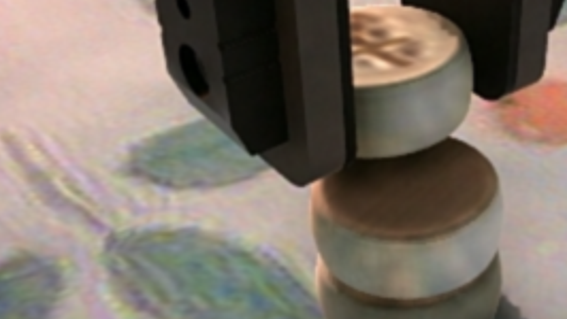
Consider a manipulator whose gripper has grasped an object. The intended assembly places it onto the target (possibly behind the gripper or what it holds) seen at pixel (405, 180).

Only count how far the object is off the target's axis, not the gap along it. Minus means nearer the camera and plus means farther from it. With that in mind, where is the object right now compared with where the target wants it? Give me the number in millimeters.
+10.5 mm
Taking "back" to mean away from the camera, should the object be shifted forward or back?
forward
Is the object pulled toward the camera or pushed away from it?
pushed
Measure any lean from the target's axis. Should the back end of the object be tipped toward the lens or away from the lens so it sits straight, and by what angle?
Toward the lens, 4°
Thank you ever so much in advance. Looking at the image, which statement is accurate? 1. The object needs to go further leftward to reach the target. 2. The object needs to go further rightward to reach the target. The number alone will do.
2
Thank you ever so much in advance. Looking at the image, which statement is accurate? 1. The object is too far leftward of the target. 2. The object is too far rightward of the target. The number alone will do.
1
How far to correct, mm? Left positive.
-3.0 mm
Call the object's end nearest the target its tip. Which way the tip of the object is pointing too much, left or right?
It points too much to the right.
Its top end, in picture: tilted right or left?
left
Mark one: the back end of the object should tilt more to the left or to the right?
right
